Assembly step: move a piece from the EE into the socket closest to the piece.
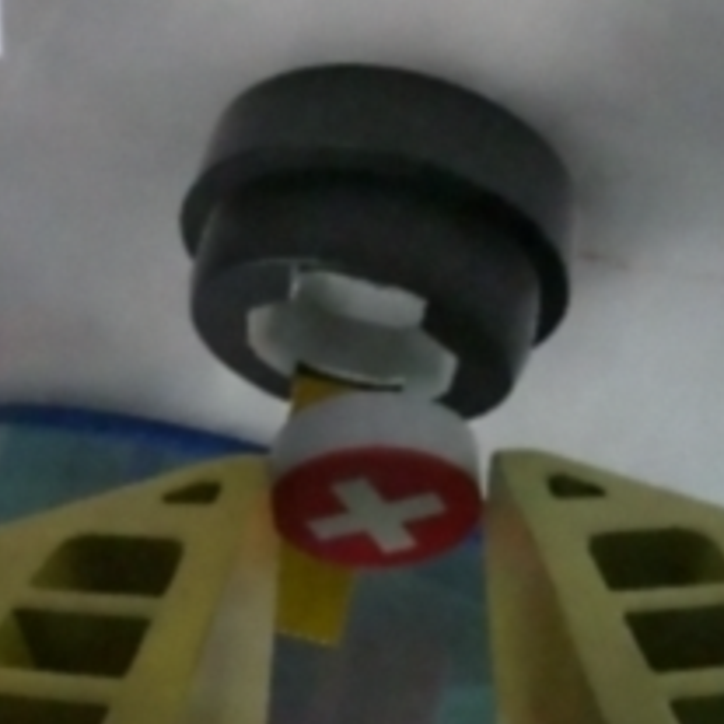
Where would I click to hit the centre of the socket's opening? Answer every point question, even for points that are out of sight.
(349, 350)
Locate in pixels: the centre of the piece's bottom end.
(374, 454)
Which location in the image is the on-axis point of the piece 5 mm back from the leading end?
(375, 493)
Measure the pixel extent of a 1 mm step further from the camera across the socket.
3.7
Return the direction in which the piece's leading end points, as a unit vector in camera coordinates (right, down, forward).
[0.00, -0.62, 0.78]
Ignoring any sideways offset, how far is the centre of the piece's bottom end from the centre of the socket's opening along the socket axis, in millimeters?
16 mm
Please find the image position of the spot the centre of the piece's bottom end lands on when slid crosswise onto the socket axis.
(318, 467)
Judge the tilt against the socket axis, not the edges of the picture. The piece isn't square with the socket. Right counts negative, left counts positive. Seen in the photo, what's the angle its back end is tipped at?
-11°
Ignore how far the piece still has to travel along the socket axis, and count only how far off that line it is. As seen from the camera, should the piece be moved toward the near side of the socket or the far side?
far
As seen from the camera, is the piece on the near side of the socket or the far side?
near
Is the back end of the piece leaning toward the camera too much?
Yes
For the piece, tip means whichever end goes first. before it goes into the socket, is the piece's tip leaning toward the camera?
no
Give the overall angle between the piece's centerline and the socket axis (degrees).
19°
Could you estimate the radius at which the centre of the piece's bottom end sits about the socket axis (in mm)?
10 mm
